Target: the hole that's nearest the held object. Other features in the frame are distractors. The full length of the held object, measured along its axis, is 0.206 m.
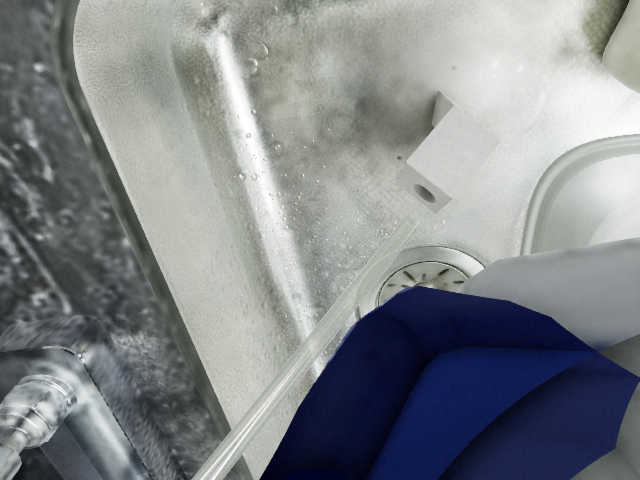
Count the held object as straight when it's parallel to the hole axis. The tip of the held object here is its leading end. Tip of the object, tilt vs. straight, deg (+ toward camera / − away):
-16°

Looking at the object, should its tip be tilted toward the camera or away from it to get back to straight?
toward

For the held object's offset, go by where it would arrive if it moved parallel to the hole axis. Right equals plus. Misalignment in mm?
5.0 mm

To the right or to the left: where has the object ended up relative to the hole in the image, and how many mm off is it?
To the right, 5.0 mm
